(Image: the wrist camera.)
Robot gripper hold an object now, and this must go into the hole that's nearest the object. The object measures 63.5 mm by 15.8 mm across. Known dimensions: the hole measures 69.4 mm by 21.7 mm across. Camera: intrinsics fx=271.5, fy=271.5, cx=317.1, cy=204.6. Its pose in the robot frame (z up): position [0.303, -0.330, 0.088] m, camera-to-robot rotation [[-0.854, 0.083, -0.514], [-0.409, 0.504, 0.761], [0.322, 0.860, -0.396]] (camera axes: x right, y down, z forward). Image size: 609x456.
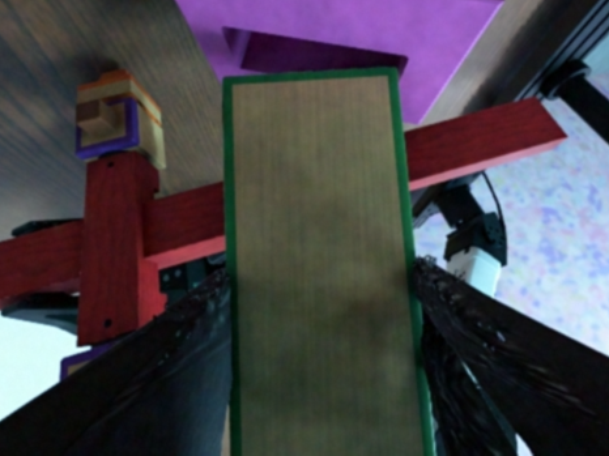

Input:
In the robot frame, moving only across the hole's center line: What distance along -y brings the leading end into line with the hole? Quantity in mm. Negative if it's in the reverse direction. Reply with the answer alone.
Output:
-0.5
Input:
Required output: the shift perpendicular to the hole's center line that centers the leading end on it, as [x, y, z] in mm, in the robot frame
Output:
[0.1, 0.5, -0.3]
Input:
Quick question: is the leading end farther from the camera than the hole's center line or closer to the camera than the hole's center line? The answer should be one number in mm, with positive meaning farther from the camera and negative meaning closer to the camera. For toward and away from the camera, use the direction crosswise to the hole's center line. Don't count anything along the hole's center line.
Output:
-0.5
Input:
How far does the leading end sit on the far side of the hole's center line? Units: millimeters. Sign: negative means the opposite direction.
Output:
-0.5
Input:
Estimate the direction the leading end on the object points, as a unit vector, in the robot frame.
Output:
[-0.09, -0.39, -0.92]
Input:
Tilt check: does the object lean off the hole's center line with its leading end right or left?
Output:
left
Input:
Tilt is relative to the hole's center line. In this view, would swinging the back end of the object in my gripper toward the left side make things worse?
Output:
No
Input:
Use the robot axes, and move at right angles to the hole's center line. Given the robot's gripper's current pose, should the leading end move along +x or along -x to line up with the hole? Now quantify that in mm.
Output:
0.1 mm +x
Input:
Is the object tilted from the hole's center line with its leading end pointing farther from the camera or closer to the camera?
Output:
closer
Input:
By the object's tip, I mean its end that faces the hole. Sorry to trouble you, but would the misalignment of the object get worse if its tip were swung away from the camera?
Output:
No
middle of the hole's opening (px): (313, 63)
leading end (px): (310, 82)
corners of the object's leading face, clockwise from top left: (220, 74), (397, 64), (386, 88), (234, 97)
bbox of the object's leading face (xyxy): [220, 64, 397, 97]
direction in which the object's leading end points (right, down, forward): [-0.06, -0.99, 0.11]
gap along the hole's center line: 9.1 mm
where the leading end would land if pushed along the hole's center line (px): (314, 62)
